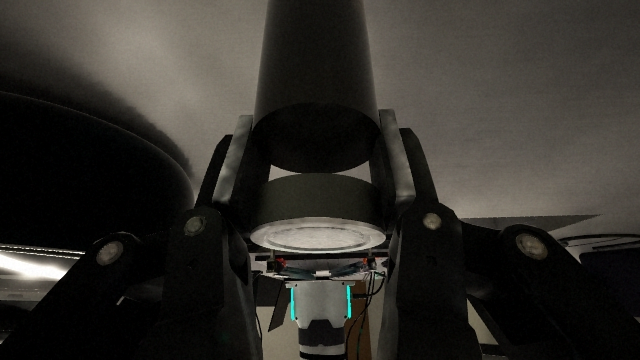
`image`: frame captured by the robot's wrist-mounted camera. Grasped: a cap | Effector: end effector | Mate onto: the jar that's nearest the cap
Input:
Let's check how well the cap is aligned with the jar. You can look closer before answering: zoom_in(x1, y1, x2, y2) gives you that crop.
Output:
zoom_in(190, 70, 440, 320)
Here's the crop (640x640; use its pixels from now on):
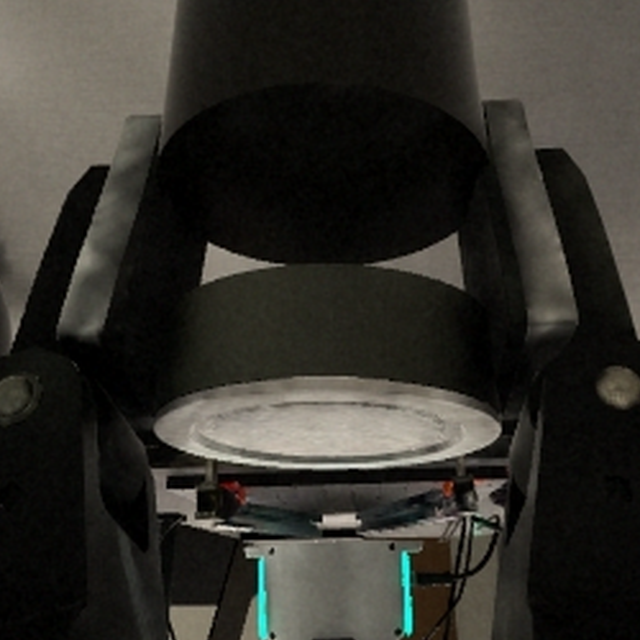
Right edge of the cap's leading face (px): [487, 337]
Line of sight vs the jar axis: 58°
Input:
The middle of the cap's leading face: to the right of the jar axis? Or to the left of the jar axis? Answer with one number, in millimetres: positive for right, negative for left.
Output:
0.4
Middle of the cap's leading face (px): [328, 337]
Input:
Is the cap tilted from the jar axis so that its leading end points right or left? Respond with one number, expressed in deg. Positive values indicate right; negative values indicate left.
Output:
1
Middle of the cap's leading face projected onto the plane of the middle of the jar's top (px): [327, 234]
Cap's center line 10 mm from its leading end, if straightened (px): [328, 415]
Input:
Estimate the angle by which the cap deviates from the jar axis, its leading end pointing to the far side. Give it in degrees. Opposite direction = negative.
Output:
1
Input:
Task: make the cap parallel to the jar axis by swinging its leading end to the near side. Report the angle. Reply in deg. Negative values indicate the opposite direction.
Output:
1
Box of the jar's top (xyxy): [155, 81, 491, 268]
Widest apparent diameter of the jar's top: 335 px
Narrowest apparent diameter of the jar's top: 186 px
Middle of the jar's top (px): [324, 196]
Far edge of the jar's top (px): [325, 268]
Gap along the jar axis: 14.8 mm
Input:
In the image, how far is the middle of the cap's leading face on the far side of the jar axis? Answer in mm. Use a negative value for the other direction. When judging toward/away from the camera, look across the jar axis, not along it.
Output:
9.6
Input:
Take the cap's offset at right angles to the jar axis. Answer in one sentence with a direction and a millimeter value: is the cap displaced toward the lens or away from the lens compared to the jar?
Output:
It is displaced 9.6 mm away from the lens.
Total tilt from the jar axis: 1°
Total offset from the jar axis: 9.6 mm
